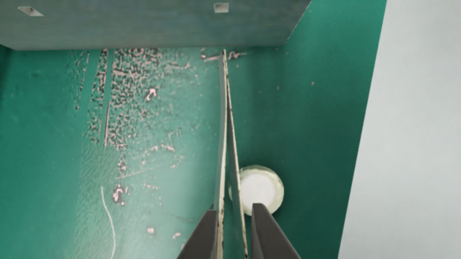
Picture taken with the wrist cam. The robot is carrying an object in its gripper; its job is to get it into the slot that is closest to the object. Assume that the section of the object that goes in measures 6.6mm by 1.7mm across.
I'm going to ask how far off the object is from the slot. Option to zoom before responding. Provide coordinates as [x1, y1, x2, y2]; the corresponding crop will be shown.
[160, 0, 330, 170]
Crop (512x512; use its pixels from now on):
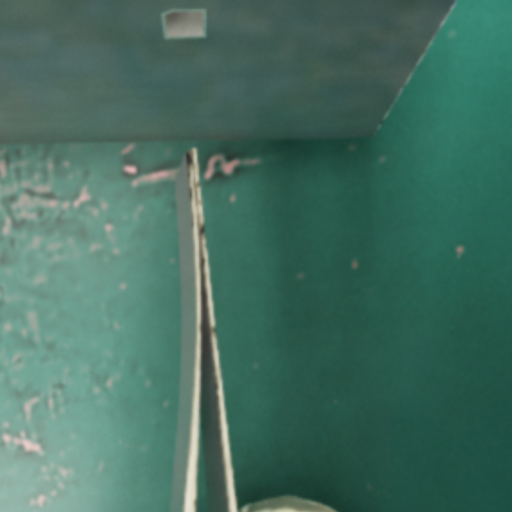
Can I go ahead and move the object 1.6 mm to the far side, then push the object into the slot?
Not yet. Tilt the object's rear end 22° to the far side, pivoting on its leading end. Twist it 15° counterclockwise, as seen from its rear end. Then make that move, and slide it straight in.
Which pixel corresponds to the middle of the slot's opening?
x=184, y=24
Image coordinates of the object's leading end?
x=185, y=162
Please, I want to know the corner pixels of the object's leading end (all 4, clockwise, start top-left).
x=186, y=146, x=197, y=147, x=185, y=177, x=174, y=175
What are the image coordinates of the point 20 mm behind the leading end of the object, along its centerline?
x=190, y=316
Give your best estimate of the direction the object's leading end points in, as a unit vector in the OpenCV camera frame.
[-0.04, -0.92, 0.40]
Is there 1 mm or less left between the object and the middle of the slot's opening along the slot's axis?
No
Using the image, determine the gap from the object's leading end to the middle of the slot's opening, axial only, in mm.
16.6
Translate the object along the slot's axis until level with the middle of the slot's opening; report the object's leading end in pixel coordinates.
x=182, y=20
